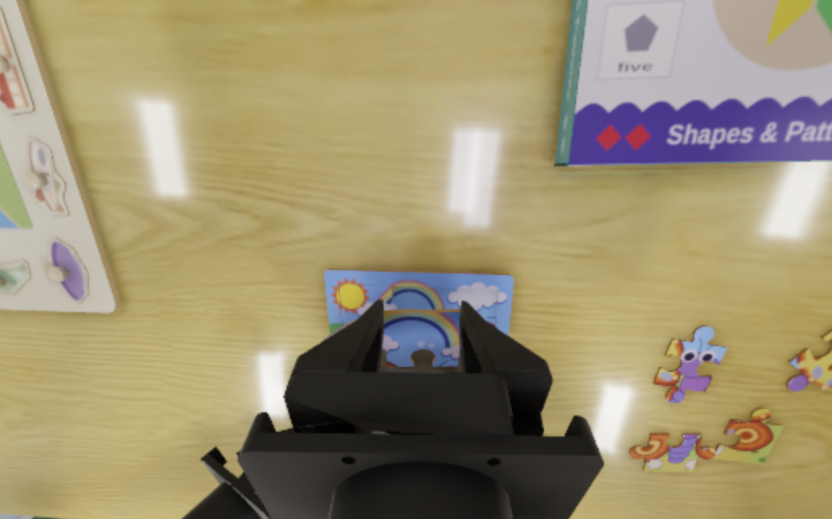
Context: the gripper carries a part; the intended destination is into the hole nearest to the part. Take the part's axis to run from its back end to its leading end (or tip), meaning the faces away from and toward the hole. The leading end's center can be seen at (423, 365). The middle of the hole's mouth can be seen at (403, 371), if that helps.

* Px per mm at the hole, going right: 1.7
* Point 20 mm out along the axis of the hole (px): (402, 346)
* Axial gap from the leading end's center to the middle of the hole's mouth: 2 mm
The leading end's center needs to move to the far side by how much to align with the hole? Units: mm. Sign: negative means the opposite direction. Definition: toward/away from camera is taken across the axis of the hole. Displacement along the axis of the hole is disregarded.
-2
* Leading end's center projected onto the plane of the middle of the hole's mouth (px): (423, 367)
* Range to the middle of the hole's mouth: 22.6 cm
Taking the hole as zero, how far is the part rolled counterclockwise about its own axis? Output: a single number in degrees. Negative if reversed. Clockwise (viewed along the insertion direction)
6.0
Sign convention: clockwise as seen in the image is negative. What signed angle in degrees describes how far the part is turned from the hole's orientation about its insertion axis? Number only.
6.0
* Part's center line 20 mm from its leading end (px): (422, 341)
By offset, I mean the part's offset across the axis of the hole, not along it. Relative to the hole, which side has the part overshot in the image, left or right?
Right
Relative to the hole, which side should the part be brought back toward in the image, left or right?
Left
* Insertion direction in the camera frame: [0.01, 0.78, 0.63]
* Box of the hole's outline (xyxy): [342, 364, 465, 378]
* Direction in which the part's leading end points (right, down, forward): [0.02, 0.77, 0.64]
